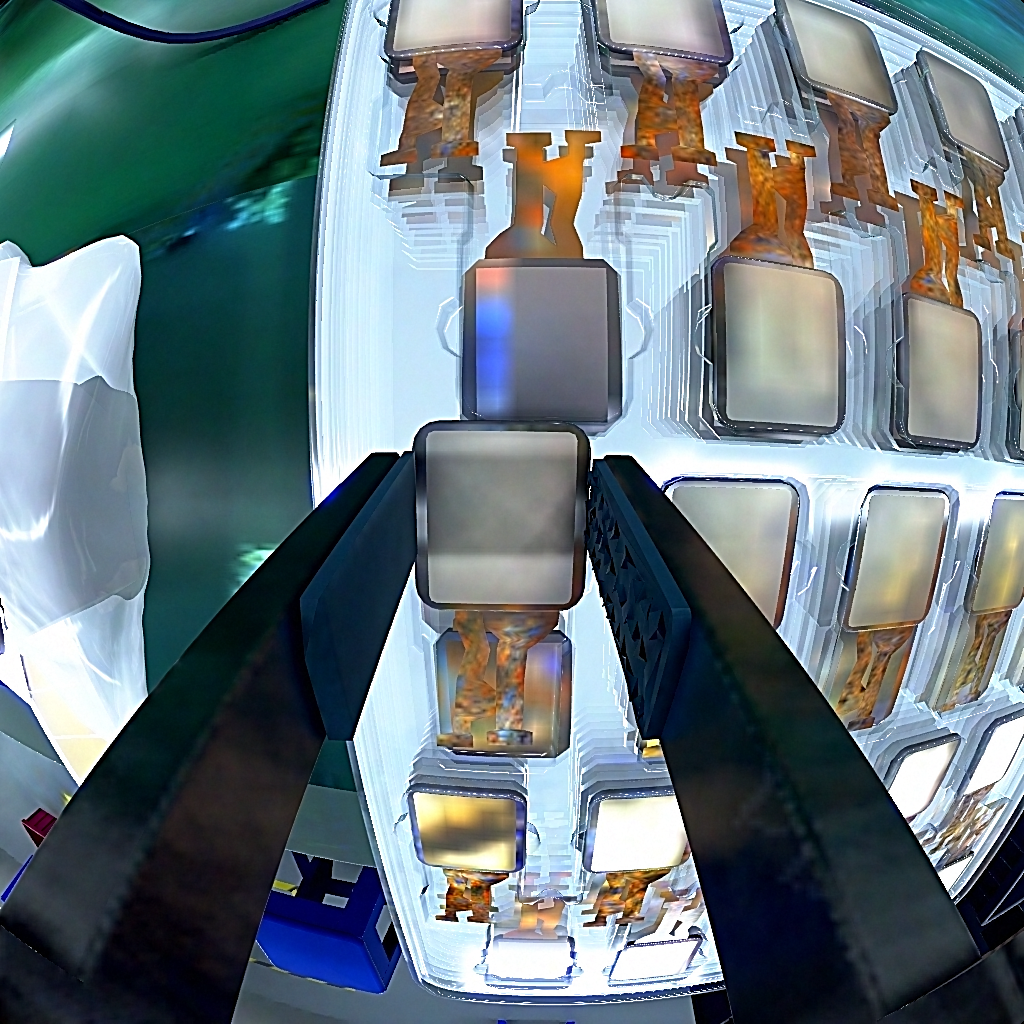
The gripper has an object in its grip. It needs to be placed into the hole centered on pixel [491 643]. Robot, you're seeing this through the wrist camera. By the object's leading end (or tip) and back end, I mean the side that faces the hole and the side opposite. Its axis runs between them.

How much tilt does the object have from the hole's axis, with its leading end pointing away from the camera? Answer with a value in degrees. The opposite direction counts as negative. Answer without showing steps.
2

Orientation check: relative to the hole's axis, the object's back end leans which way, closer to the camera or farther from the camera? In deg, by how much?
Closer, 2°

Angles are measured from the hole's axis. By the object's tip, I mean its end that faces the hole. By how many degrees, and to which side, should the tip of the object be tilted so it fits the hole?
4° to the right

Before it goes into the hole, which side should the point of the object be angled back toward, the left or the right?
It should be angled back toward the right.

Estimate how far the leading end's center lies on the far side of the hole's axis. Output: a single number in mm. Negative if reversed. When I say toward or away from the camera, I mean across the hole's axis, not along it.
-28.8

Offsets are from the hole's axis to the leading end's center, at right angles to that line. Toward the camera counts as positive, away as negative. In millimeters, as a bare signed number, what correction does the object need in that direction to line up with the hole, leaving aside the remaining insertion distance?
-28.8

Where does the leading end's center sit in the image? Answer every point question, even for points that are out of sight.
(500, 517)

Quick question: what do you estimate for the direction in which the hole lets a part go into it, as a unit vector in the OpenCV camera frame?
[0.06, -0.20, 0.98]

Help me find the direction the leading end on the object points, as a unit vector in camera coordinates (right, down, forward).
[-0.01, -0.18, 0.98]

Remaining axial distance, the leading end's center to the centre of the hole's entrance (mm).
3.0 mm

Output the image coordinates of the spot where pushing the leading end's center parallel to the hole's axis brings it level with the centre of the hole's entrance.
(502, 514)

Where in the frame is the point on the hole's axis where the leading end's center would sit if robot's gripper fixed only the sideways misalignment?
(490, 649)

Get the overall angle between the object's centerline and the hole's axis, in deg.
4°
